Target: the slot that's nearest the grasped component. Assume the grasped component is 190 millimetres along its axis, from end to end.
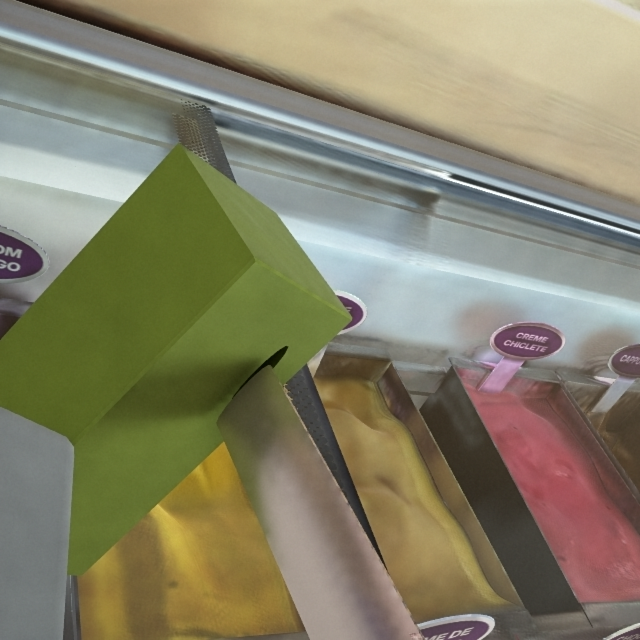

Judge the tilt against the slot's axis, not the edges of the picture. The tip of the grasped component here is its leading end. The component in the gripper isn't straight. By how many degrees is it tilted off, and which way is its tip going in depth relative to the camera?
10°, tip away from the camera
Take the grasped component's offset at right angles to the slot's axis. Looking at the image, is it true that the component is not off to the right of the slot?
Yes
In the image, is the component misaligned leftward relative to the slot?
Yes
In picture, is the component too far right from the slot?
No
